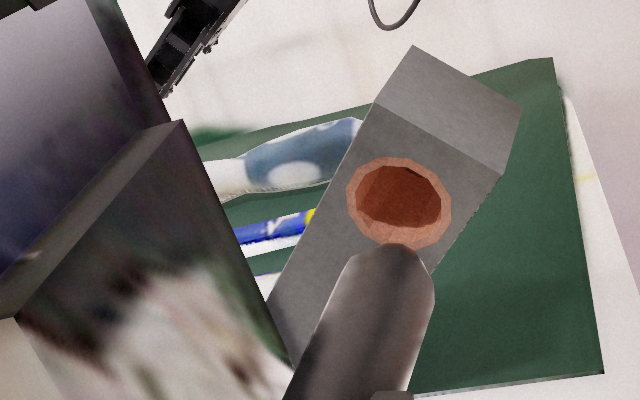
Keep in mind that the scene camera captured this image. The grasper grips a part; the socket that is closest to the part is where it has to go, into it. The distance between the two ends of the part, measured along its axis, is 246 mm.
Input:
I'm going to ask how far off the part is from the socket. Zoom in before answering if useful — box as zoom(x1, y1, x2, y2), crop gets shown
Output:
zoom(190, 20, 570, 400)
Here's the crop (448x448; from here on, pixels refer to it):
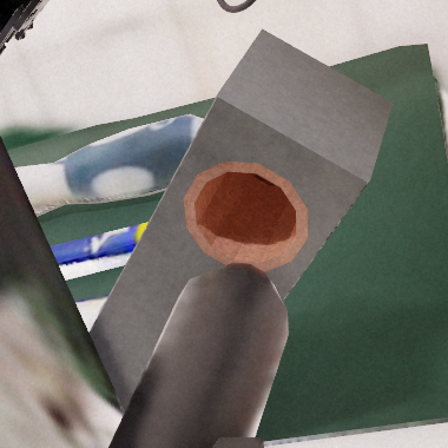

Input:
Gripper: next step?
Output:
Move the part 6.3 mm left and 3.2 mm closer to the camera. Then slide it straight in.

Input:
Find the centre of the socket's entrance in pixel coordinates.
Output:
(244, 218)

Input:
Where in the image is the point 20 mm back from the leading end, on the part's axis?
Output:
(220, 348)

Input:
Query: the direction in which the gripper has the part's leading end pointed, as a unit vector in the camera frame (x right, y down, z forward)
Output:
[0.31, -0.53, 0.79]

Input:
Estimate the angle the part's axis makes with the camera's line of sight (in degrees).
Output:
39.4

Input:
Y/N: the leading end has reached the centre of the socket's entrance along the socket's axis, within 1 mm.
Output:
no

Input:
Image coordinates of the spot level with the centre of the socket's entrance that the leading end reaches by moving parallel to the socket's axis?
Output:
(264, 239)
